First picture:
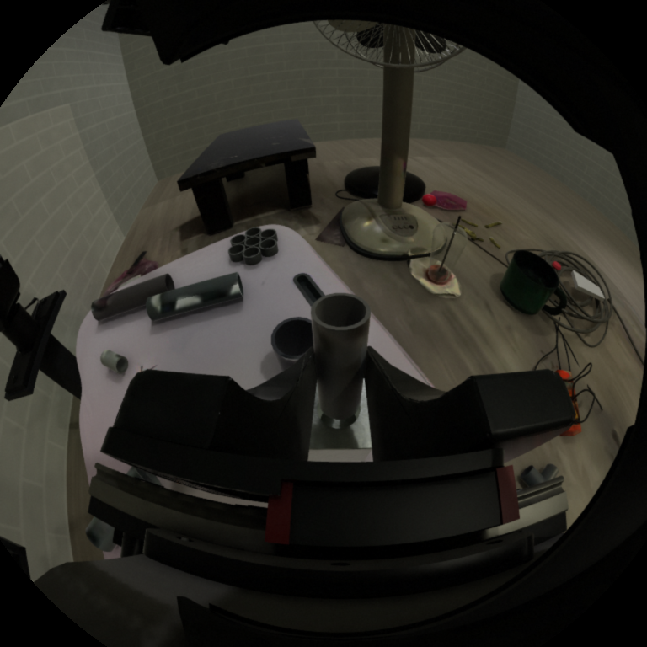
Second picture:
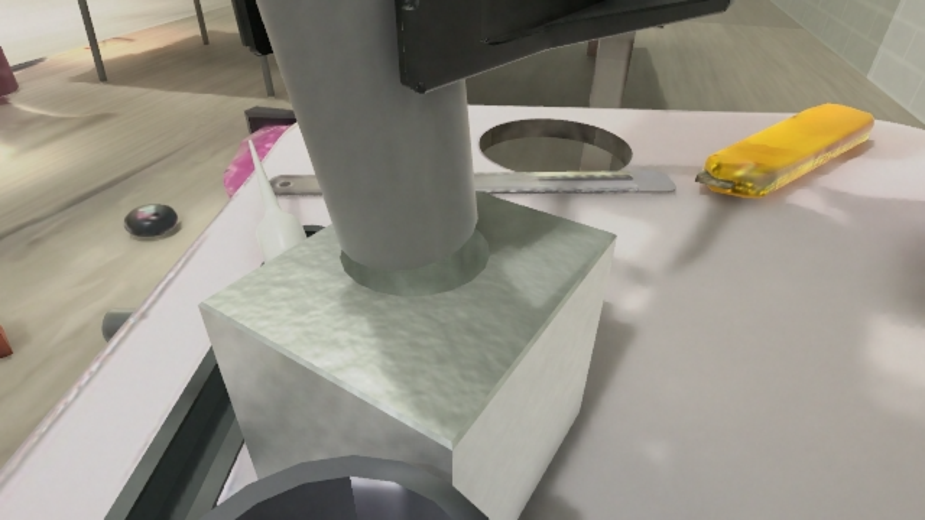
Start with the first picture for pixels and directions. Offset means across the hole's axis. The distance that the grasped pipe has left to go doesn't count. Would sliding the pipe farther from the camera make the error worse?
Yes
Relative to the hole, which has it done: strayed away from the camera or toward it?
away
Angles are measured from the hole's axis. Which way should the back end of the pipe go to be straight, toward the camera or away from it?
Toward the camera, by 11°.
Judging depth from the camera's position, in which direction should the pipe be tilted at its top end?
Toward the camera's position
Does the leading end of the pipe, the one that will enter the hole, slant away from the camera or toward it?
toward
